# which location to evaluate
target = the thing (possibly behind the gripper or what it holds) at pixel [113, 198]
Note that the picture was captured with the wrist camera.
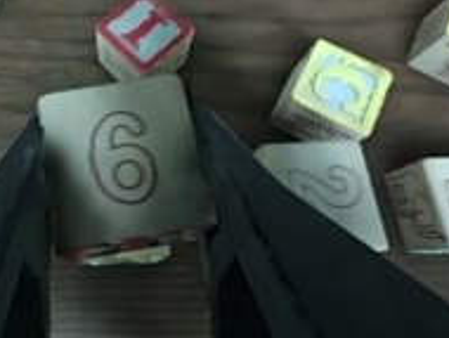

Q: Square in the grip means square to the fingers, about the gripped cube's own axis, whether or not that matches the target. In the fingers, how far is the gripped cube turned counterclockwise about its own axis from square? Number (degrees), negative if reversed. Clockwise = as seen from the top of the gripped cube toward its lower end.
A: 8

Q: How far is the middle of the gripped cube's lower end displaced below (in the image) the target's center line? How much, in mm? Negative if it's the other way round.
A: 0.3

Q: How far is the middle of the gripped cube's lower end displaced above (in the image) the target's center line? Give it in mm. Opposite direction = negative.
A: -0.3

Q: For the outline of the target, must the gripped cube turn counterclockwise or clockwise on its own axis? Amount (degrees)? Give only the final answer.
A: clockwise, 9°

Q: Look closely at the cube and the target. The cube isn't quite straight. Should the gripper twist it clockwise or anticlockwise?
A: clockwise

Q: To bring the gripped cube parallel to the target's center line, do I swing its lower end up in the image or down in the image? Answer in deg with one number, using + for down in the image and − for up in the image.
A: -1
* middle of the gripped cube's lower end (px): [121, 186]
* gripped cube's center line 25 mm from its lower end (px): [121, 161]
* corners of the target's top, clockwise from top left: [64, 147], [161, 145], [168, 256], [61, 257]
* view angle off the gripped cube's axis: 11°
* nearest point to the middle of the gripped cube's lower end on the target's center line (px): [112, 185]
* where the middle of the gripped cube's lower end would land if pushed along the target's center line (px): [121, 200]
